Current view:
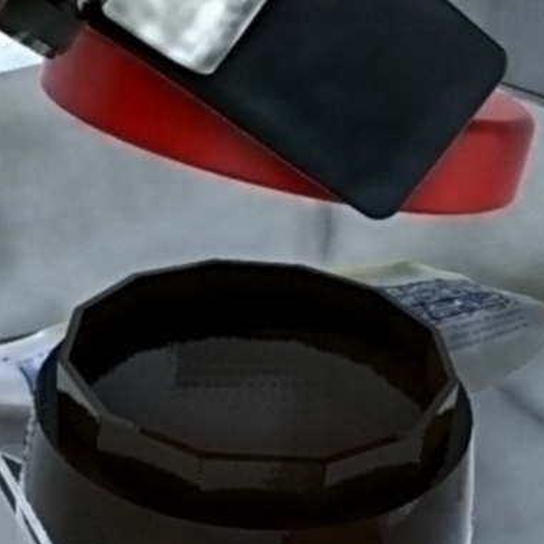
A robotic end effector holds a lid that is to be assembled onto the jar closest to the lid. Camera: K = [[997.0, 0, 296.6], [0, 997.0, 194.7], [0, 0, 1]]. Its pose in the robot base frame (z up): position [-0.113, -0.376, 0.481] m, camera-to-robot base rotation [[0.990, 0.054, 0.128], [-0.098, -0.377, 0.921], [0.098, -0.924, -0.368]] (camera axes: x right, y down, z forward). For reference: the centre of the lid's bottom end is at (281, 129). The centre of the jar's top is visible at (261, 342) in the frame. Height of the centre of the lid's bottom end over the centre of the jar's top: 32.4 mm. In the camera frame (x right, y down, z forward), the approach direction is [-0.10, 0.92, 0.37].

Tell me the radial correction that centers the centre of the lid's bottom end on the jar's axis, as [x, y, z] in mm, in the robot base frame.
[0.0, -0.6, 0.0]
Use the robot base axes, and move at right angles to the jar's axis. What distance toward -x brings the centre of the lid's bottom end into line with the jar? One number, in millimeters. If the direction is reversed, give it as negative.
0
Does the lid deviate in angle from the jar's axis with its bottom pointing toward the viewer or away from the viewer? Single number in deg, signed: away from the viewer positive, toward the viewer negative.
-6
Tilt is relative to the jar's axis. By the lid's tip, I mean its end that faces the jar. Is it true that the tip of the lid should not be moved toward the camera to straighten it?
Yes
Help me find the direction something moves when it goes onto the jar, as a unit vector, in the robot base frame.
[0.00, 0.00, -1.00]
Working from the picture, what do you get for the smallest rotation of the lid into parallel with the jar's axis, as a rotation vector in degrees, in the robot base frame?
[5, -9, 0]
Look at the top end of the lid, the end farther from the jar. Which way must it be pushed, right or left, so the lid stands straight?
Left
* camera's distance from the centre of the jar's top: 14.6 cm
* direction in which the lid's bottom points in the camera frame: [-0.24, 0.94, 0.26]
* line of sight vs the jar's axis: 60°
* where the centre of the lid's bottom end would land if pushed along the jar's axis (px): (261, 340)
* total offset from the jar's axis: 1 mm
